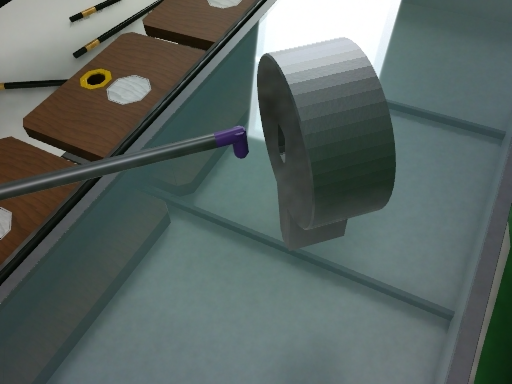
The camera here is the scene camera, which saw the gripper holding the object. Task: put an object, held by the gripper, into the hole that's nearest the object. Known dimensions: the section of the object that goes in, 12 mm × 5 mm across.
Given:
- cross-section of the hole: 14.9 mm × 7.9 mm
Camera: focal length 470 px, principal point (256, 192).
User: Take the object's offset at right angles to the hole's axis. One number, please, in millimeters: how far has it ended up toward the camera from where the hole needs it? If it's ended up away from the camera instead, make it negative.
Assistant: +3.7 mm
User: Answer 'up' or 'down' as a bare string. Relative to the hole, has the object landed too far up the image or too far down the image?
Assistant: up
